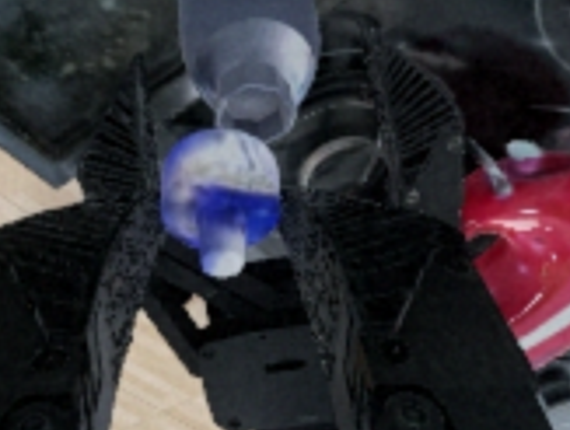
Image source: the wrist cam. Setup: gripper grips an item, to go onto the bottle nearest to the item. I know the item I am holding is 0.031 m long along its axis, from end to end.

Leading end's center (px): x=220, y=172
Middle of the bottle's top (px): x=254, y=116
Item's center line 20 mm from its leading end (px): x=221, y=228
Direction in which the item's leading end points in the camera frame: [-0.04, -0.61, 0.79]
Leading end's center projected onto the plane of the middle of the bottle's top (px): x=217, y=105
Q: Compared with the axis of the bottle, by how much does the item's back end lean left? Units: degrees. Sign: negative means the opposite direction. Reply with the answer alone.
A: 1
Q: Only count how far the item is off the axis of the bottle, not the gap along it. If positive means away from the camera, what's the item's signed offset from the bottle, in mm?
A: -5.1 mm
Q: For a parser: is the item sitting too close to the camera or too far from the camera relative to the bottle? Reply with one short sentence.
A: It is too close to the camera.
